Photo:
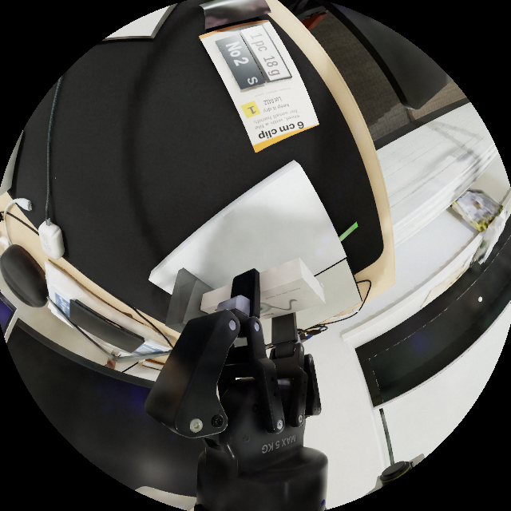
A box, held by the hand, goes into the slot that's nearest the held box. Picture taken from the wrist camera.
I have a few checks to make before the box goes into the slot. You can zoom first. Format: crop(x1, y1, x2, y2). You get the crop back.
crop(130, 200, 330, 400)
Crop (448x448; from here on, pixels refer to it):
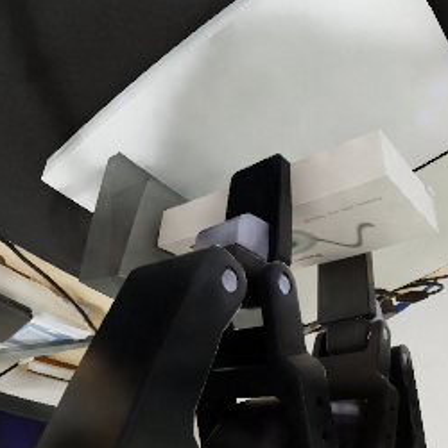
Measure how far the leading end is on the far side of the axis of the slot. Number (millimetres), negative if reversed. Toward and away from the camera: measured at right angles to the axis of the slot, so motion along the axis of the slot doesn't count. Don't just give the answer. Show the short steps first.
Leading end at [203, 249], slot at [203, 253]
Gap along the axis ≈ 2.7 mm
Pushed straight in, it lands at [199, 250]
Its miss has a component of 3.4 px towards the camera
Scale that way ≈ 1.59 px/mm
Offset = 3.4 / 1.59 = 2.1 mm
So: -2.1
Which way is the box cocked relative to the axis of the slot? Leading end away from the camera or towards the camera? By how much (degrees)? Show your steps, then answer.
If it were straight, the box would be seen about 46° from end-on
It's seen about 46° from end-on
Its tail end leans 46 - 46 = 0°
So: 0°
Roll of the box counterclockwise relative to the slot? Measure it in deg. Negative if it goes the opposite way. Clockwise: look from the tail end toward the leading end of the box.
6
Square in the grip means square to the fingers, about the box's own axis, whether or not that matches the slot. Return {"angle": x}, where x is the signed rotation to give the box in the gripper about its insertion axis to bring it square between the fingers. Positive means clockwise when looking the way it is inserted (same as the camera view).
{"angle": 6}
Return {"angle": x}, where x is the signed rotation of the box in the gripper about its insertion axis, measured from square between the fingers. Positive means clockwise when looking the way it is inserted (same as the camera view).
{"angle": -6}
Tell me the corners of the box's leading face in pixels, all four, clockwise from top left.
[162, 210], [241, 250], [240, 281], [156, 246]
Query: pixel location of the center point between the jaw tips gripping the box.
[308, 201]
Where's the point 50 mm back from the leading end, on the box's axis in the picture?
[301, 222]
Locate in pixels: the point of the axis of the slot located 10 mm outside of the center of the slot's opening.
[220, 249]
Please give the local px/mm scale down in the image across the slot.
2.3
